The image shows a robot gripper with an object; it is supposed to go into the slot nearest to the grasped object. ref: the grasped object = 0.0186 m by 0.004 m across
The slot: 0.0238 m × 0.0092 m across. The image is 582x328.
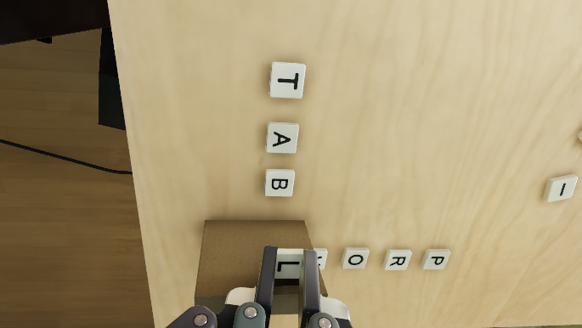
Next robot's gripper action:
It's lined up and straight, so push it straight in.
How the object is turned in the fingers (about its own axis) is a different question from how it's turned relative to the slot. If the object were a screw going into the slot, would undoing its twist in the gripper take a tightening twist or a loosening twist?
It would take a tightening twist of 9 degrees.
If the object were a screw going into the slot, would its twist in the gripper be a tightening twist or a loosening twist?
It would be a loosening twist of 9 degrees.
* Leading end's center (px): (286, 276)
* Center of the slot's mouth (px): (282, 279)
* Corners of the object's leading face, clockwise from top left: (268, 273), (302, 273), (303, 279), (269, 279)
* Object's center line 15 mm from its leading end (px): (288, 256)
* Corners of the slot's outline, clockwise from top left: (260, 273), (301, 272), (305, 285), (261, 286)
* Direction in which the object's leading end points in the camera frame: [-0.07, 0.87, 0.48]
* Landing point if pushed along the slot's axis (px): (285, 279)
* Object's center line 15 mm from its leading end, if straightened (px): (289, 255)
